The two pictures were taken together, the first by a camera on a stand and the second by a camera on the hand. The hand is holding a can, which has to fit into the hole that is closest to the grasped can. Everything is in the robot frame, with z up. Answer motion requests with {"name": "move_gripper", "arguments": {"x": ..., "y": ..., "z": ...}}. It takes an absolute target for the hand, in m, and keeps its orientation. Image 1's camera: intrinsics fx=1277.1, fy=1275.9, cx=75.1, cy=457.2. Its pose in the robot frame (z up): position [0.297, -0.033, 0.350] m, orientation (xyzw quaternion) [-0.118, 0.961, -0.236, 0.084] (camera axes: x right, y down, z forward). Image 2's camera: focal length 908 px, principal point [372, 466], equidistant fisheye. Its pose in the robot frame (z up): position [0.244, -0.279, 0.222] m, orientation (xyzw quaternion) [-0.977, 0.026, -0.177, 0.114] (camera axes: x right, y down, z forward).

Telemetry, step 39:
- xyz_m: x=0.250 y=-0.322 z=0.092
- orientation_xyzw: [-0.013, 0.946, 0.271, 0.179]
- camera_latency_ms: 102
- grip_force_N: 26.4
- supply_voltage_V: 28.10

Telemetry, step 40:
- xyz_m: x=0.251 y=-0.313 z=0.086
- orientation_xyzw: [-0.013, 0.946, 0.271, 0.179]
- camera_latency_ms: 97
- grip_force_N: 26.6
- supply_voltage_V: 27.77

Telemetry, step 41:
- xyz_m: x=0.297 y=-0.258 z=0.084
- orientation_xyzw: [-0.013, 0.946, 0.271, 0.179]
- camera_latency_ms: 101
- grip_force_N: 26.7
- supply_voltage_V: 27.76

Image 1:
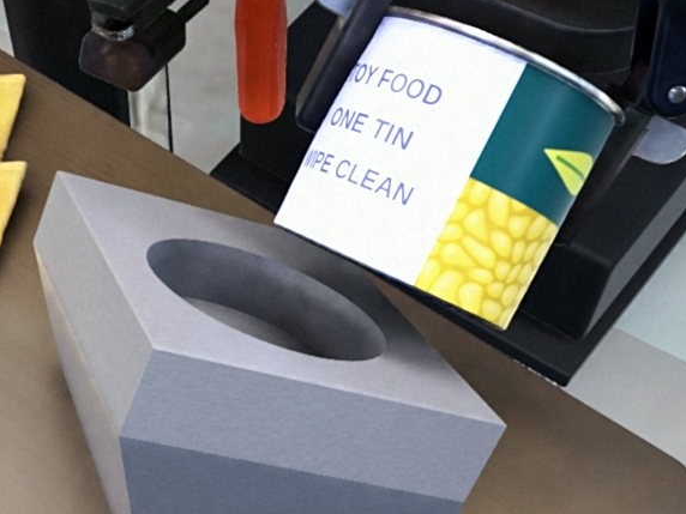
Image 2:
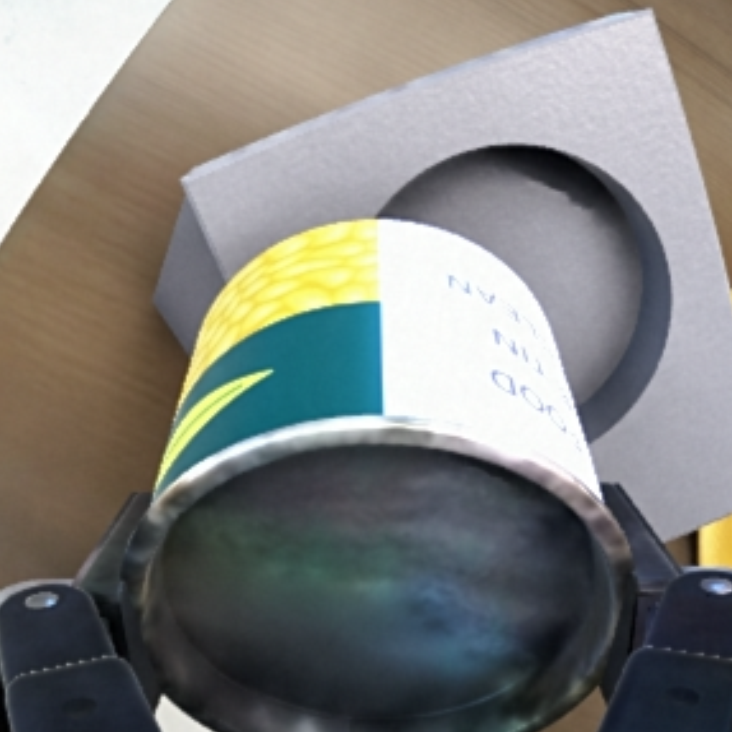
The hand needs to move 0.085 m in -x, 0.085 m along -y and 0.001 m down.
{"name": "move_gripper", "arguments": {"x": 0.212, "y": -0.343, "z": 0.083}}
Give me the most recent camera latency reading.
101 ms
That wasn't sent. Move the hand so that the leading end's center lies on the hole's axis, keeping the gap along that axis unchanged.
{"name": "move_gripper", "arguments": {"x": 0.322, "y": -0.252, "z": 0.097}}
